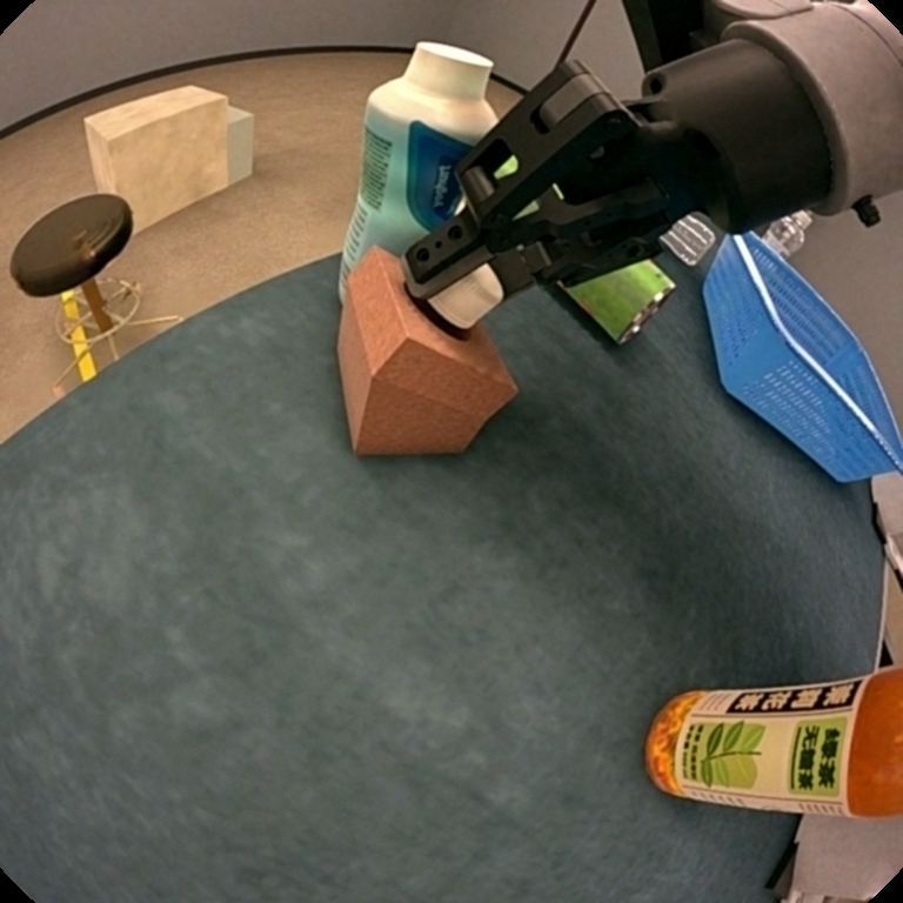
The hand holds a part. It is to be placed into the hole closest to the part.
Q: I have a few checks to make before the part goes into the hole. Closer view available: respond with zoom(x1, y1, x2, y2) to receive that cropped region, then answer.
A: zoom(320, 220, 470, 370)
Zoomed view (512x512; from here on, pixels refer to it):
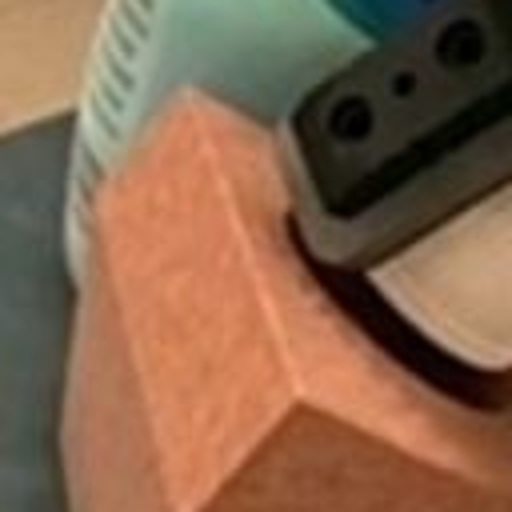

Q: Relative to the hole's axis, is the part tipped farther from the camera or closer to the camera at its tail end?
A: closer

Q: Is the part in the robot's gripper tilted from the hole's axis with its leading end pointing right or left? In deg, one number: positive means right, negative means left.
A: -7

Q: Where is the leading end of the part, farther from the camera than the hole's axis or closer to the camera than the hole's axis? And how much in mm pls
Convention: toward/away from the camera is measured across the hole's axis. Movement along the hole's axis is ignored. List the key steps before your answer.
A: Leading end at (416, 251), hole at (403, 304)
Gap along the axis ≈ 6.1 mm
Pushed straight in, it lands at (387, 282)
Its miss has a component of 5.3 px farther from the camera
Scale that way ≈ 2.18 px/mm
Offset = 5.3 / 2.18 = 2.4 mm
Answer: farther, 2.4 mm
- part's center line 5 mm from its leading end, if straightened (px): (441, 225)
